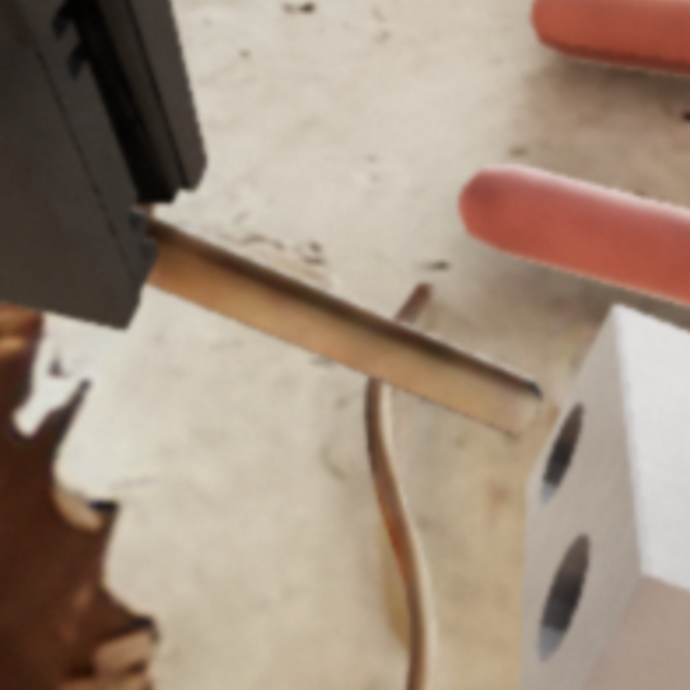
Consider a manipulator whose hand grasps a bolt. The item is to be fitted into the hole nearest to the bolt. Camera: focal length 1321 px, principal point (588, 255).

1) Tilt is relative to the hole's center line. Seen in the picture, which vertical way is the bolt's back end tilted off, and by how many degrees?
Up, 2°
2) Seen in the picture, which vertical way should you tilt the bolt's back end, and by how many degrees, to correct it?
Down, 2°
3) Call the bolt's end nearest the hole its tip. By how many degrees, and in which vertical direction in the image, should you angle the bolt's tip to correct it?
2° up
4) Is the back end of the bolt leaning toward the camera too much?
Yes
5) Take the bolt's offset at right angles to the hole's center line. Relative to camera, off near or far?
Near
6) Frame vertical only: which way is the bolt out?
Toward the top
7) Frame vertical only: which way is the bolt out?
Toward the top
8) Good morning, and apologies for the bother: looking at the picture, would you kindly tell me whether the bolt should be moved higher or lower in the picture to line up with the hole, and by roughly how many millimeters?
Lower, by 2.7 mm
